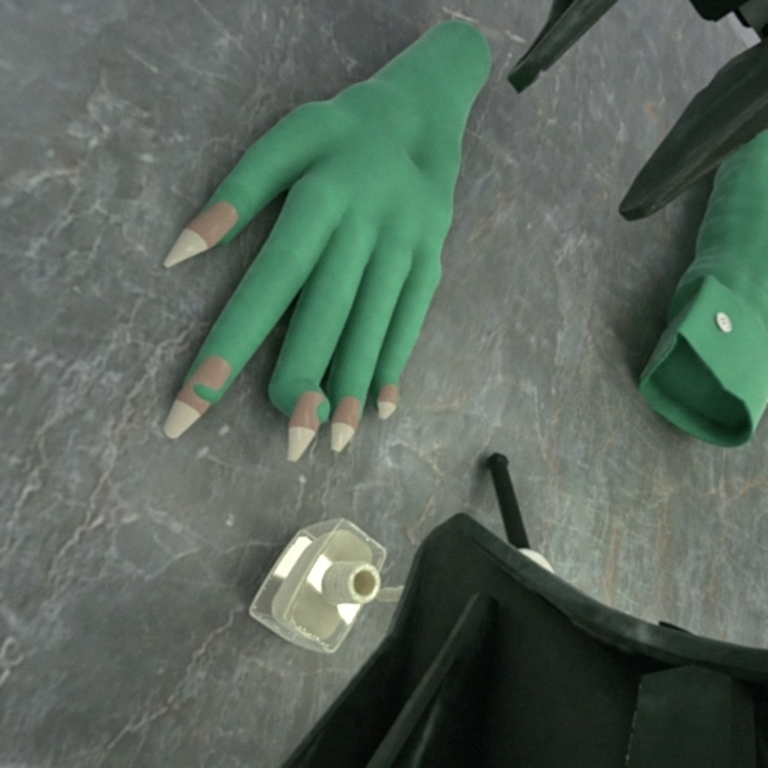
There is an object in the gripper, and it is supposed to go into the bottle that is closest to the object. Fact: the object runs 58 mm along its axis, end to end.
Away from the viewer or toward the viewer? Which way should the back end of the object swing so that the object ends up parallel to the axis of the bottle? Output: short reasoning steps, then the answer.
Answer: If it were straight, the object would be seen about 34° from end-on
It's seen about 30° from end-on
Its back end leans 34 - 30 = 4° toward the viewer, so its leading end points away from the viewer
Answer: away
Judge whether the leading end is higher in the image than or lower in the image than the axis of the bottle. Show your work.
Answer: Leading end at [379, 594], bottle at [364, 582]
Gap along the axis ≈ 7.2 mm
Pushed straight in, it lands at [364, 594]
Its miss has a component of 11.7 px toward the bottom of the picture
Scale that way ≈ 3.81 px/mm
Offset = 11.7 / 3.81 = 3.1 mm
Answer: lower
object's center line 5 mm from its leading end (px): [388, 594]
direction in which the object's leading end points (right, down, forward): [-0.51, 0.29, 0.81]
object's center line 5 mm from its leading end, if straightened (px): [389, 594]
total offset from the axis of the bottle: 3.1 mm
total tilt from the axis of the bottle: 4°
